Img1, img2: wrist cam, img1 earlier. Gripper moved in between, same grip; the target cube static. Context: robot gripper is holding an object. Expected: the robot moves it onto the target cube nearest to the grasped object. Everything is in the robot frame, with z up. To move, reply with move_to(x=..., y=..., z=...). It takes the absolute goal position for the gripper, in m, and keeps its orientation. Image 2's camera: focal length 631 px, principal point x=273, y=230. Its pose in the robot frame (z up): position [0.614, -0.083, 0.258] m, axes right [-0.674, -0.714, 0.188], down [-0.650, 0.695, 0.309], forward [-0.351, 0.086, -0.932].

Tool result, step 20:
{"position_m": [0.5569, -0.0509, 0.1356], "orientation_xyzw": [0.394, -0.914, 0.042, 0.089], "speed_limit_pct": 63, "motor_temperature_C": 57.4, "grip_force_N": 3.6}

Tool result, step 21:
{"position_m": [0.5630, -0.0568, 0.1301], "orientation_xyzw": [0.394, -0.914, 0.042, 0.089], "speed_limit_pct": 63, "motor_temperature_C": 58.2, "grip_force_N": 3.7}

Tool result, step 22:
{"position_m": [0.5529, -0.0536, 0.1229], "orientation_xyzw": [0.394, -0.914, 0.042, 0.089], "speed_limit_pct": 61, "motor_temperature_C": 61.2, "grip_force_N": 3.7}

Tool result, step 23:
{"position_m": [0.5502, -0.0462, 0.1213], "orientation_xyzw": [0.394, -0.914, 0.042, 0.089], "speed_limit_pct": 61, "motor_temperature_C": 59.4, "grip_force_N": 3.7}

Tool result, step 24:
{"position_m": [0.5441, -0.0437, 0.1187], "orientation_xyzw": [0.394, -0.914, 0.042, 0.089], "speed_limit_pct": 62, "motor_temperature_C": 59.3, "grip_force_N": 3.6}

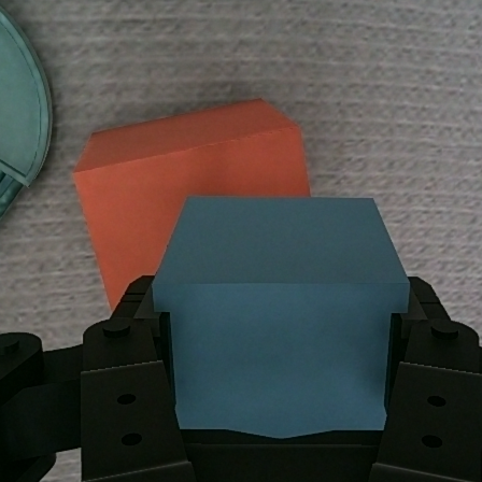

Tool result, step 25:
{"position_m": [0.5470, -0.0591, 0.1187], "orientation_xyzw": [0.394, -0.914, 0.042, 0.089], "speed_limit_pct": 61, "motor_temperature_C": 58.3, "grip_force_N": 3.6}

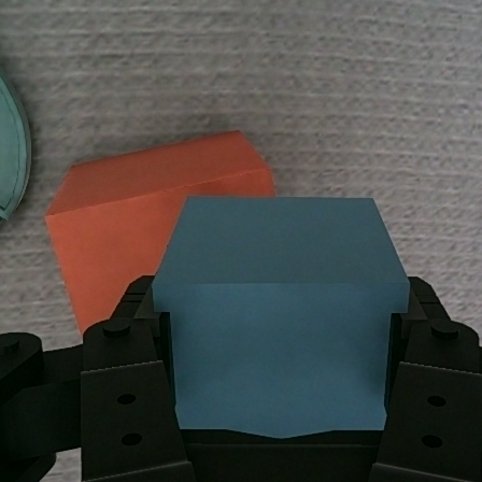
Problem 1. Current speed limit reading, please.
61%
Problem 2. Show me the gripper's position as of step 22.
[0.5529, -0.0536, 0.1229]
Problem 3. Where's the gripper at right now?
[0.5470, -0.0591, 0.1187]
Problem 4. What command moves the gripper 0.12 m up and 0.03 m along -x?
move_to(x=0.5170, y=-0.0591, z=0.2387)
